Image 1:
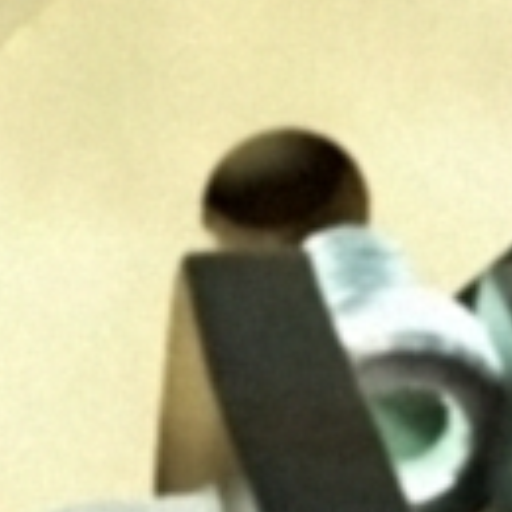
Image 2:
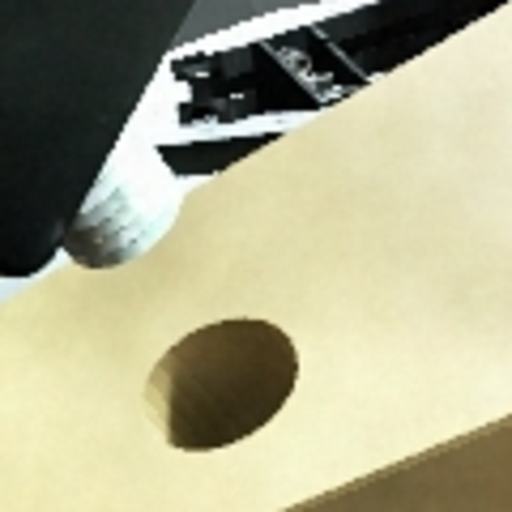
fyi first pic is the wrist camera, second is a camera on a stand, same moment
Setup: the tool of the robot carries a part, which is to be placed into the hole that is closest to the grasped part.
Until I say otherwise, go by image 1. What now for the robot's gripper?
Swing the part's tail end 2 degrees nearer to the camera, pivoting on its leading end. Shift the part 0.22 cm to the left. Then guide it straight in.
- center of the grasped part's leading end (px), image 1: (348, 286)
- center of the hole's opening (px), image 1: (285, 209)
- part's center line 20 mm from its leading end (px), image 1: (396, 414)
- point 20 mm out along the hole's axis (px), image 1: (315, 307)
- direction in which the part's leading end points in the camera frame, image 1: [0.00, -0.32, 0.95]
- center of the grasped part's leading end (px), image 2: (120, 217)
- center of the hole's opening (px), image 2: (216, 383)
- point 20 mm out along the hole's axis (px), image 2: (71, 205)
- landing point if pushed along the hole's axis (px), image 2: (247, 379)
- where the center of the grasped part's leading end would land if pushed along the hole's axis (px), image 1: (318, 199)
